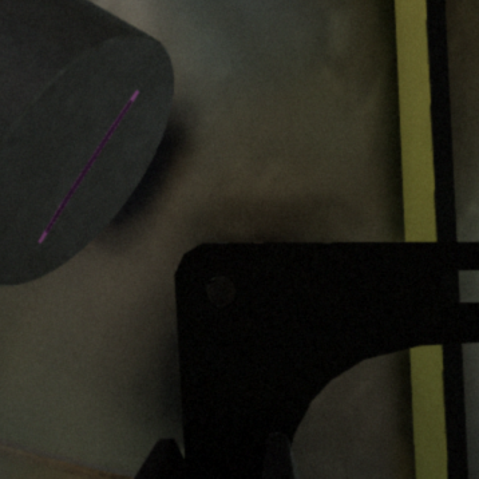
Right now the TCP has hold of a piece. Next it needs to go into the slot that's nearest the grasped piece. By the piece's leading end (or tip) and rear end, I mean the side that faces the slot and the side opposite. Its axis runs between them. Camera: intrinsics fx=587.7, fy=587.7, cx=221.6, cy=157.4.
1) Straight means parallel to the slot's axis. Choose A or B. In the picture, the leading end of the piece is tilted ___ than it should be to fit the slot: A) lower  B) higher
B
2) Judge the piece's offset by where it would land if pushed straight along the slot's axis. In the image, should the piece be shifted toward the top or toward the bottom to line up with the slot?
Toward the top
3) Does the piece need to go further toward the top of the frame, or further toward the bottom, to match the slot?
Further toward the top
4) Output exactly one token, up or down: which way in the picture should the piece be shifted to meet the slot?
up
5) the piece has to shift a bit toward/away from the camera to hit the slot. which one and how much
toward, 1.6 mm
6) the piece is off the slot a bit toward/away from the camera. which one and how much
away, 1.6 mm
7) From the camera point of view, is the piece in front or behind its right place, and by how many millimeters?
Behind, 1.6 mm
